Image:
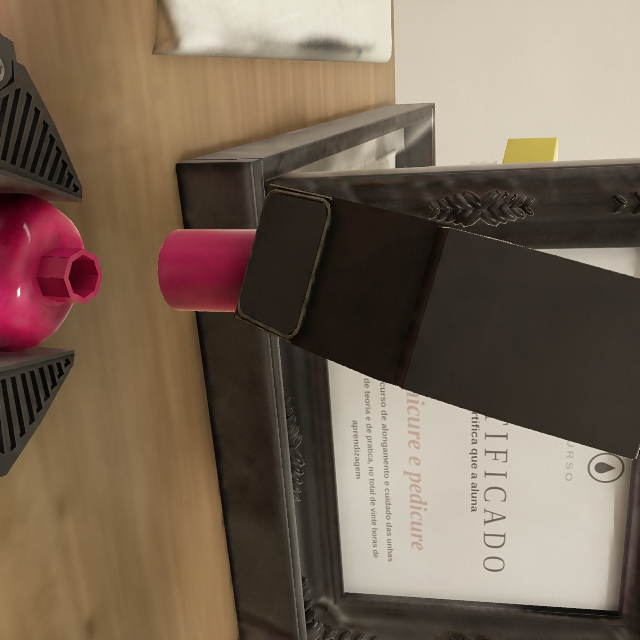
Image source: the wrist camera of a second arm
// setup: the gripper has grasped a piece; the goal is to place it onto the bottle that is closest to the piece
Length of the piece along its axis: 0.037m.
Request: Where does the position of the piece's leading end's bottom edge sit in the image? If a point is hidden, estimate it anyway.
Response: (176, 310)
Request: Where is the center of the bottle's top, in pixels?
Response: (83, 276)
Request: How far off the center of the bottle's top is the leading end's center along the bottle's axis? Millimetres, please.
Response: 31.1 mm
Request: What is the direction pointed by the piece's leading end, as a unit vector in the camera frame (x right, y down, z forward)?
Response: [-0.95, -0.03, 0.30]
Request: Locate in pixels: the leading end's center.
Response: (177, 270)
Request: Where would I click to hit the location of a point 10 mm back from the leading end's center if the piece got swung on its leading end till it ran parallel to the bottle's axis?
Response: (216, 272)
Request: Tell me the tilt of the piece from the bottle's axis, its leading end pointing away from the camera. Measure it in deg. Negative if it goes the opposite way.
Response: -5
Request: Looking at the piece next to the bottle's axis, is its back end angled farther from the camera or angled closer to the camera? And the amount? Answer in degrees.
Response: 5° farther
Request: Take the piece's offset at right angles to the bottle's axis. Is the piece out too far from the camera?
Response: No
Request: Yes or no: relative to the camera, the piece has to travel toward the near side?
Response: No
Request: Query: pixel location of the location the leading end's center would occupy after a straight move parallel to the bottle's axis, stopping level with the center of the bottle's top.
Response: (66, 264)
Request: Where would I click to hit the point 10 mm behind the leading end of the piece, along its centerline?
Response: (218, 270)
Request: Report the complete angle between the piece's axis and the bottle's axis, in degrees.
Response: 5
